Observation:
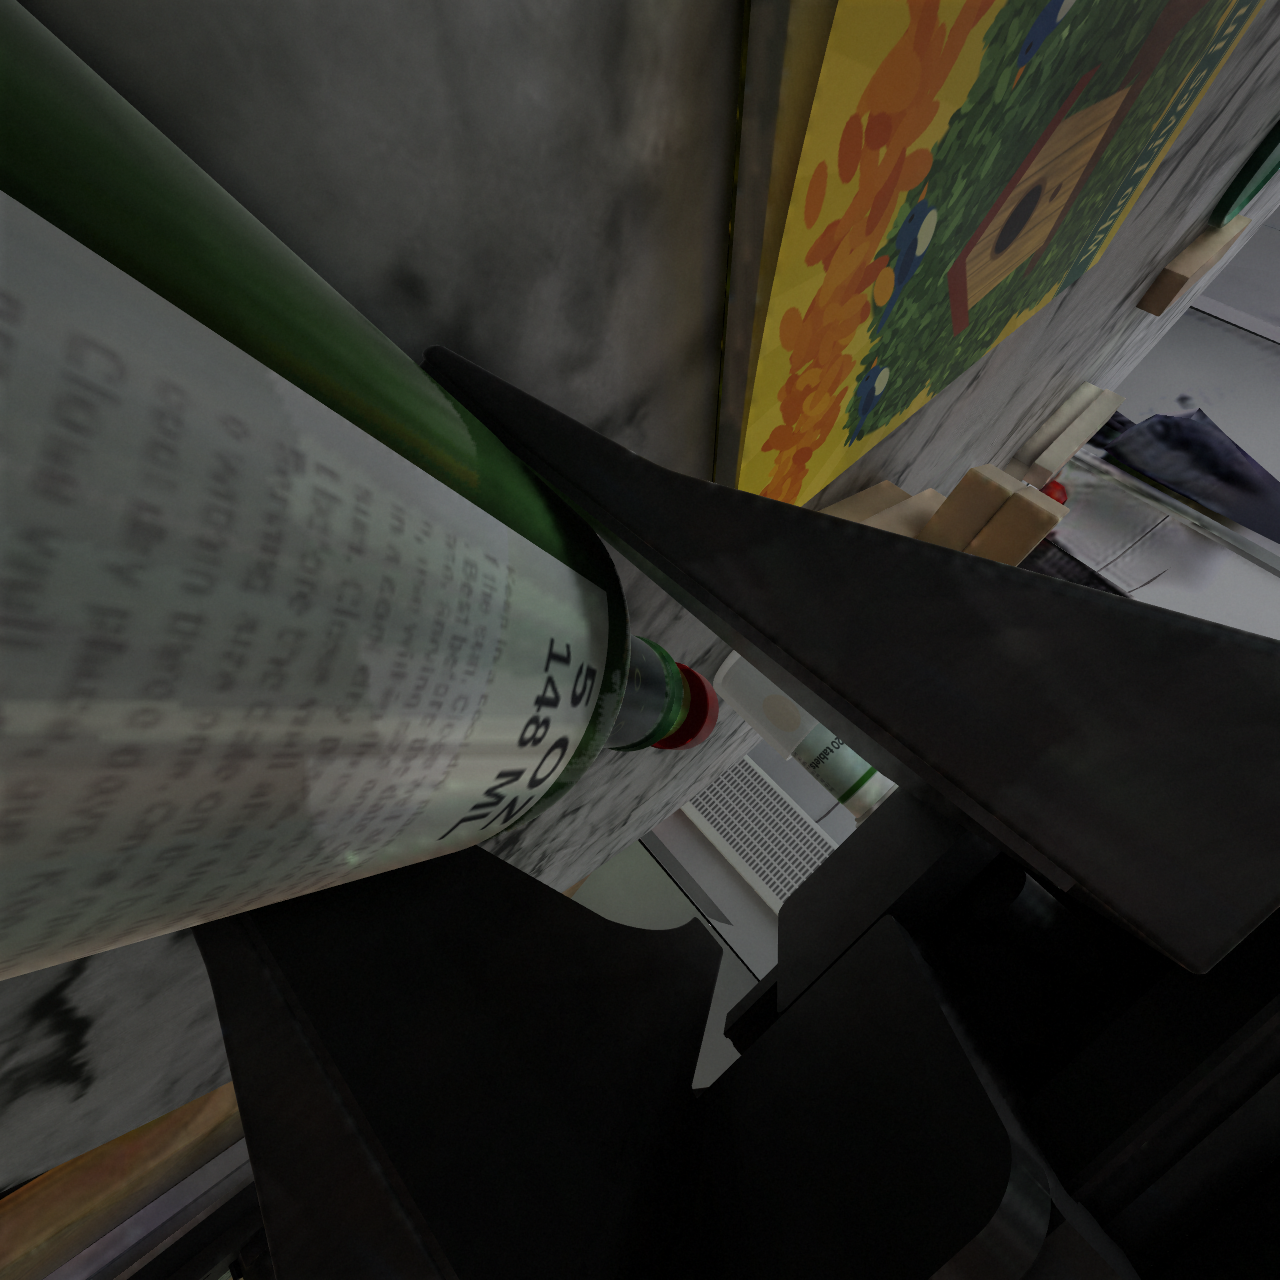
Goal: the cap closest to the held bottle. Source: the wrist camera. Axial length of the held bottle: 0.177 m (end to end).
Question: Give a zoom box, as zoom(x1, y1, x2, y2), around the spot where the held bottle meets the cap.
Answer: zoom(460, 550, 780, 870)
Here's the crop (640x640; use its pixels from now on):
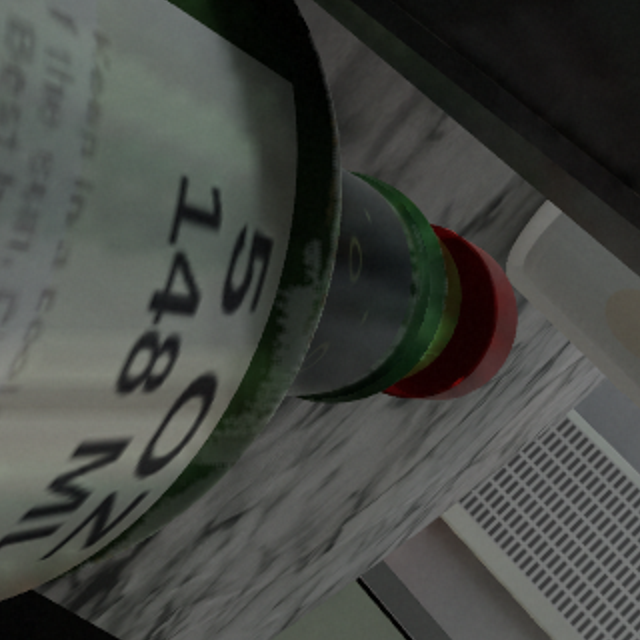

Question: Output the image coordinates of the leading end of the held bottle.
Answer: [378, 296]

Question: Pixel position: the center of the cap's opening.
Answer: [411, 309]

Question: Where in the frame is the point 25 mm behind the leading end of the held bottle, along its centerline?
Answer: [309, 279]

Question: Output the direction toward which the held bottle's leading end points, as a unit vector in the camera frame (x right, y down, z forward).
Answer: [0.32, 0.17, 0.93]

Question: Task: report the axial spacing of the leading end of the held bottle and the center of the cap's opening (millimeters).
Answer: 3

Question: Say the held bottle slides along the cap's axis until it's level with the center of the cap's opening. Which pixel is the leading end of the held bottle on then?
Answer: [385, 298]

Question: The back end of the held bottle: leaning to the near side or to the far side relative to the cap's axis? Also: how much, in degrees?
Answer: 1° to the near side

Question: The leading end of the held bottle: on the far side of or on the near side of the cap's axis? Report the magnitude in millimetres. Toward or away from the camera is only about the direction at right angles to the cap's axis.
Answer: 4 mm to the far side

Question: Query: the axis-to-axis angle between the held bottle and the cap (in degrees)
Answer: 2
